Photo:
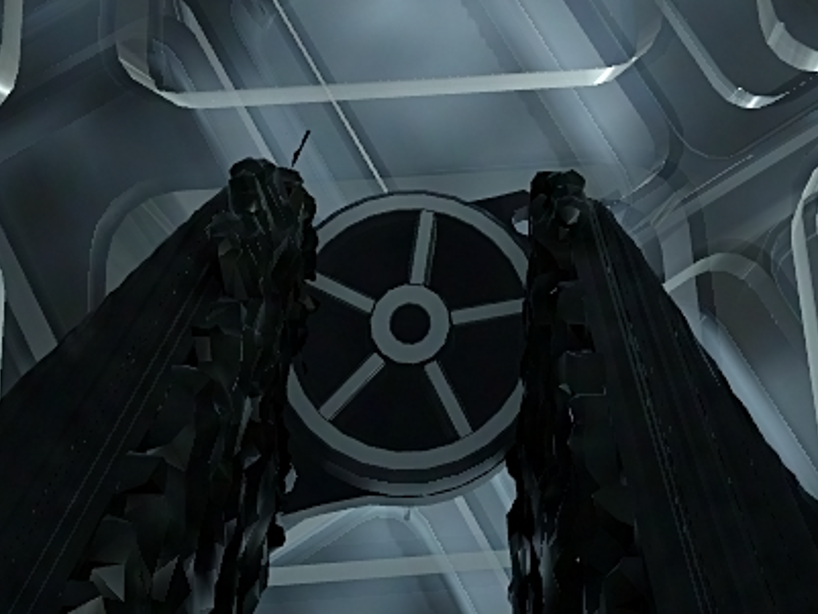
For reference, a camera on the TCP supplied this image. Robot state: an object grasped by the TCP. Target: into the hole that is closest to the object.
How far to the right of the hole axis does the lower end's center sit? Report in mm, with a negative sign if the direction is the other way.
+0.4
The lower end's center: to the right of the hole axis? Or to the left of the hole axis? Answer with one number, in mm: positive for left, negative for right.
-0.4
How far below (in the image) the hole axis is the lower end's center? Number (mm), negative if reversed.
-0.4
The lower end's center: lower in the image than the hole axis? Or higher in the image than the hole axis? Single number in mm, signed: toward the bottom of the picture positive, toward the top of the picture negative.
-0.4
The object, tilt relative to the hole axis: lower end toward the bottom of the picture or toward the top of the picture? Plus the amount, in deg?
11 deg down
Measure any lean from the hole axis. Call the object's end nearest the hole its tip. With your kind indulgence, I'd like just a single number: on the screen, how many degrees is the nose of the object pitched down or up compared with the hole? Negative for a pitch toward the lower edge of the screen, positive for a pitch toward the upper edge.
-11°
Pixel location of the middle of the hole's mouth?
[405, 364]
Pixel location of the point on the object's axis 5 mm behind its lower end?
[410, 331]
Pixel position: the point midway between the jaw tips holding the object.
[416, 255]
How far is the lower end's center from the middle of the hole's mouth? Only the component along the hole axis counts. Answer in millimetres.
Hard to tell from nearly end-on: roughly 0 to 11 mm. A look from the side would settle it.
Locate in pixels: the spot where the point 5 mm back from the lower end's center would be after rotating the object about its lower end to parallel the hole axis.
[408, 347]
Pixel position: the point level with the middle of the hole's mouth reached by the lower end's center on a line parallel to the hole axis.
[410, 358]
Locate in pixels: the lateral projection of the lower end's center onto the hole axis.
[404, 360]
